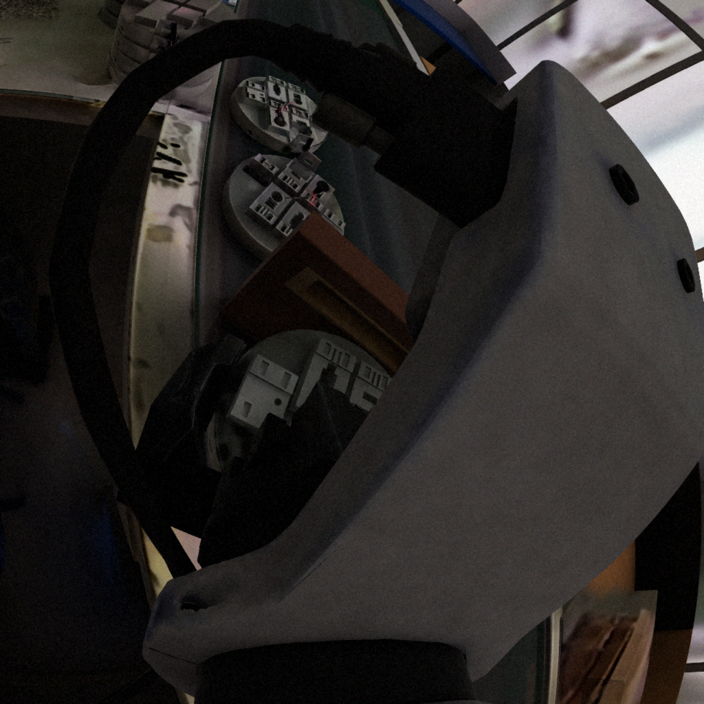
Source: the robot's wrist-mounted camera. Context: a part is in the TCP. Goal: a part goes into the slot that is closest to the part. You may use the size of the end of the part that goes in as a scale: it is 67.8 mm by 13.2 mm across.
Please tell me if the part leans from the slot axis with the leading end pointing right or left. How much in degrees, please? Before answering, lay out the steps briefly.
Leading end at (349, 348)
20 mm back along its center line: (340, 379)
If it were straight, that would be at (337, 379)
The difference has a component of 2.5 px right
At about 1.95 px/mm, that's 2.5 / 1.95 = 1.3 mm
Its rear end leans asin(1.3 / 20) = 4° that way, so its leading end points left
Answer: 4 deg left
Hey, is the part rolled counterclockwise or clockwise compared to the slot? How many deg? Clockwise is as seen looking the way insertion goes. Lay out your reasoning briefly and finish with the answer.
Across its leading end, its midline runs from (330, 337) to (367, 359)
Matched to the slot, that would run from (332, 336) to (365, 360)
So it's rolled about 7° counterclockwise
Answer: 7 deg counterclockwise
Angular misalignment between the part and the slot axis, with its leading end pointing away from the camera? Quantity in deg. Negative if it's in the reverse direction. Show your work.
Leading end at (349, 348)
20 mm back along its center line: (340, 379)
If it were straight, that would be at (337, 379)
The difference has a component of 0.6 px towards the camera
At about 0.91 px/mm, that's 0.6 / 0.91 = 0.7 mm
Its rear end leans asin(0.7 / 20) = 2° that way, so its leading end points away from the camera
Answer: 2
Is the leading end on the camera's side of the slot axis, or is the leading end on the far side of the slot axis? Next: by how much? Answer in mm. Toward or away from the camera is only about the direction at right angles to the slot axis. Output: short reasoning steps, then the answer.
Leading end at (349, 348), slot at (361, 329)
Gap along the axis ≈ 4.2 mm
Pushed straight in, it lands at (351, 342)
Its miss has a component of 16.0 px away from the camera
Scale that way ≈ 1.09 px/mm
Offset = 16.0 / 1.09 = 14.7 mm
Answer: 14.7 mm to the far side
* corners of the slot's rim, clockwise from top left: (298, 292), (318, 278), (418, 363), (396, 370)
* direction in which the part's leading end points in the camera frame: [0.24, -0.79, 0.57]
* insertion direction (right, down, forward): [0.31, -0.78, 0.54]
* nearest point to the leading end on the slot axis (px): (358, 335)
